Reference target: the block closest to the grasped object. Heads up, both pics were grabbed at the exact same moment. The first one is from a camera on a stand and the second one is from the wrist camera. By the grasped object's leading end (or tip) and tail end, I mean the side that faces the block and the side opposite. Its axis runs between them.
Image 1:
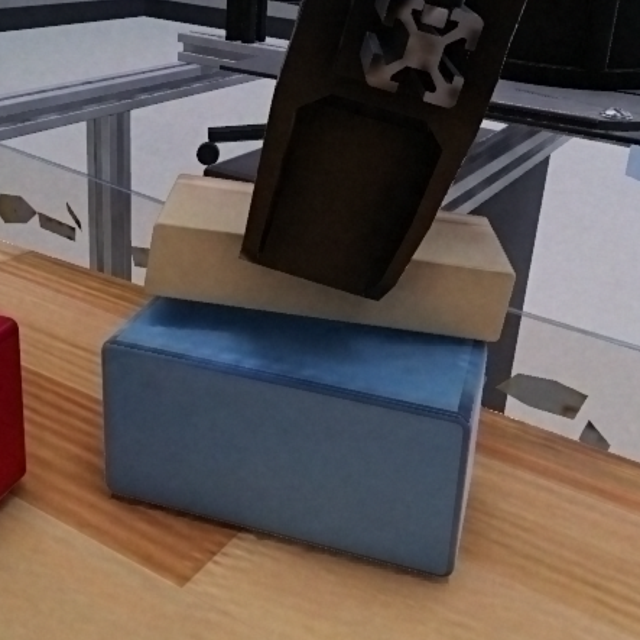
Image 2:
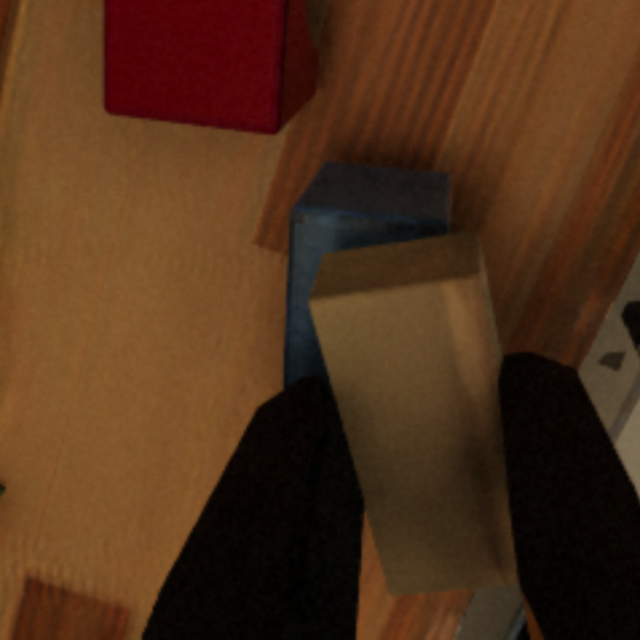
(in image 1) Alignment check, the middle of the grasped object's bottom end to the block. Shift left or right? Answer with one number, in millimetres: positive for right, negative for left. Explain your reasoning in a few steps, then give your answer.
Leading end at (322, 286), block at (301, 338)
Gap along the axis ≈ 3.5 mm
Pushed straight on, it lands at (320, 304)
Its miss has a component of 16.7 px right
Scale that way ≈ 5.75 px/mm
Offset = 16.7 / 5.75 = 2.9 mm
So: -2.9
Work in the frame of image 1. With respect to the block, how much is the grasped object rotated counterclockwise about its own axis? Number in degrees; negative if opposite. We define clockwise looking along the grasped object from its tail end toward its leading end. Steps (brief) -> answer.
Across its leading end, its midline runs from (156, 263) to (485, 308)
Matched to the block, that would run from (169, 246) to (487, 329)
So it's rolled about 16° counterclockwise
So: 16
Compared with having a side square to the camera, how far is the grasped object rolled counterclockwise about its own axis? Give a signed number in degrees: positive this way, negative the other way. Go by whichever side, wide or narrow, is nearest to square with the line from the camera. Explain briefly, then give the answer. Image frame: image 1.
Across its leading end, its midline runs from (156, 263) to (485, 308)
Square to the camera, that would run from (158, 258) to (486, 314)
So it's rolled about 4° counterclockwise
So: 4
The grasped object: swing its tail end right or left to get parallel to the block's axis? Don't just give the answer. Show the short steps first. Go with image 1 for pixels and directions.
Leading end at (322, 286)
10 mm back along its center line: (330, 235)
If it were straight, that would be at (326, 234)
The difference has a component of 4.4 px right
At about 5.71 px/mm, that's 4.4 / 5.71 = 0.8 mm
Its tail end leans asin(0.8 / 10) = 5° that way, so its leading end points left
So: Left
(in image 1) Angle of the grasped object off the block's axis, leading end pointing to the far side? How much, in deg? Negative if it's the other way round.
1
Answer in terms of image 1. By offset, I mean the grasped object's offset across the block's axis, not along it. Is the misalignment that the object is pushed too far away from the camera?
Yes
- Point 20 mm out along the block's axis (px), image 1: (309, 225)
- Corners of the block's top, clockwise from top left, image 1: (98, 340), (171, 275), (488, 335), (471, 420)
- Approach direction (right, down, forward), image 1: [-0.07, 0.93, 0.36]
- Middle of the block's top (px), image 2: (357, 374)
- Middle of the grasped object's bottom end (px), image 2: (434, 393)
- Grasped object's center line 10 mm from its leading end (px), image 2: (431, 436)
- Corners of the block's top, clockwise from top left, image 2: (286, 210), (451, 226), (421, 521), (274, 505)
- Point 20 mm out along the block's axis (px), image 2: (337, 453)
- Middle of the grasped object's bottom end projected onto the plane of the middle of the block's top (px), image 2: (435, 380)
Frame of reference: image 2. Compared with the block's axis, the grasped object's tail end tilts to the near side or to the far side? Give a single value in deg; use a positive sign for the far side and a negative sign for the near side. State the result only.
4
